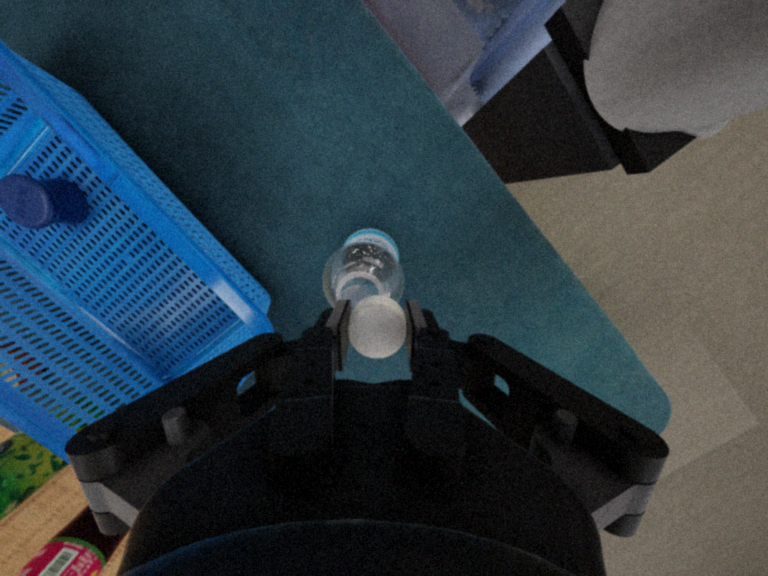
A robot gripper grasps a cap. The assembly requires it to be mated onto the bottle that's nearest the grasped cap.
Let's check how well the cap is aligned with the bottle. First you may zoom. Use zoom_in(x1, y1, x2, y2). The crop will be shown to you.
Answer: zoom_in(310, 220, 460, 370)
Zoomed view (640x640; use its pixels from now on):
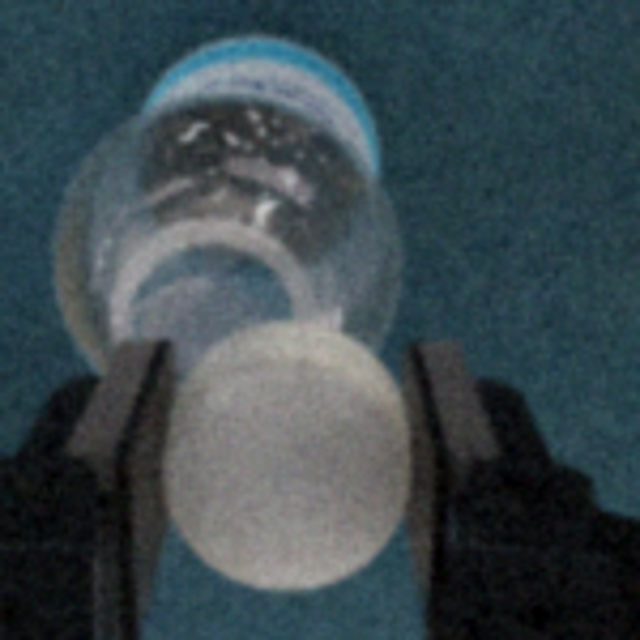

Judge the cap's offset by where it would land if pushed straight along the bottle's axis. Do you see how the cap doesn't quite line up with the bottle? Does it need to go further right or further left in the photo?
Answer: It needs to go further left.

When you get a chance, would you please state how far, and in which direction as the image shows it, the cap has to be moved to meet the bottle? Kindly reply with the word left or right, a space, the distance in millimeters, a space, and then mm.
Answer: left 13 mm

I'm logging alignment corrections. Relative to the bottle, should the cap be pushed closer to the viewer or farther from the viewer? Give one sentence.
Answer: It should be pushed closer to the viewer.

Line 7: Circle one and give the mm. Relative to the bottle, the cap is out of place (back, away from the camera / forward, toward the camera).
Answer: Back, away from the camera, 4 mm

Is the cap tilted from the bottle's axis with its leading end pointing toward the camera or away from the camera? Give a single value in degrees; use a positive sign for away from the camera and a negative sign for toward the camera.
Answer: 7

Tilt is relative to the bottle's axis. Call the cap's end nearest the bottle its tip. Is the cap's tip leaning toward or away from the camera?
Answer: It's leaning away from the camera.

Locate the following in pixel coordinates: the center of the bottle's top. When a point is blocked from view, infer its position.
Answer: (203, 362)

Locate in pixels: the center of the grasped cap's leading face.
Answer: (289, 434)

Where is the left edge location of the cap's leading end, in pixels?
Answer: (172, 416)

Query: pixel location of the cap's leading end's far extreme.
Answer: (271, 544)

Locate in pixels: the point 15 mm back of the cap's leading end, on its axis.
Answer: (286, 473)

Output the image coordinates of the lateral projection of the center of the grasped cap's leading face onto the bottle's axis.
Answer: (196, 390)

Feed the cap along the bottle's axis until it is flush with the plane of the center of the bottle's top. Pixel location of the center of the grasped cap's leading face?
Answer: (291, 404)
